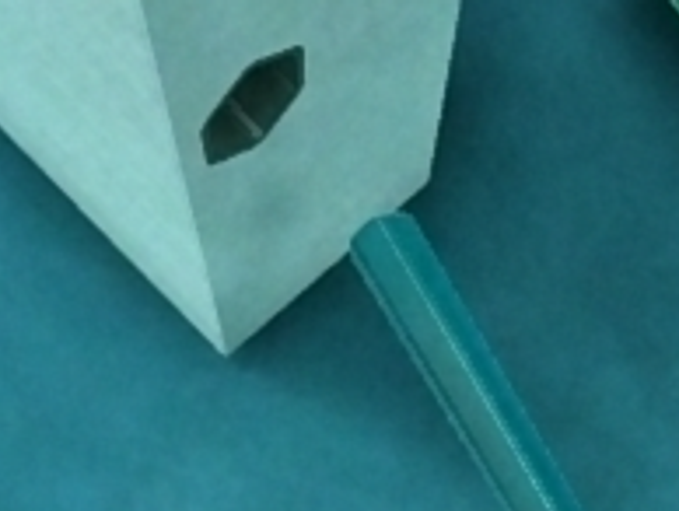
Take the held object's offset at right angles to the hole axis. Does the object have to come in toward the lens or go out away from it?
in

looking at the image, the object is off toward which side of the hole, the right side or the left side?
the right side

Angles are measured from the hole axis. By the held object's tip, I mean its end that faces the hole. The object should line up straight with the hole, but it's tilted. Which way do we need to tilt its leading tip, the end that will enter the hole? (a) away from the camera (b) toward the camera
b

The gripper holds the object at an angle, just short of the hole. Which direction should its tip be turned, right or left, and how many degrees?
Left, 12.1 degrees

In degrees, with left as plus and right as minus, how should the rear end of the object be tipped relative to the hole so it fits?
-12.1°
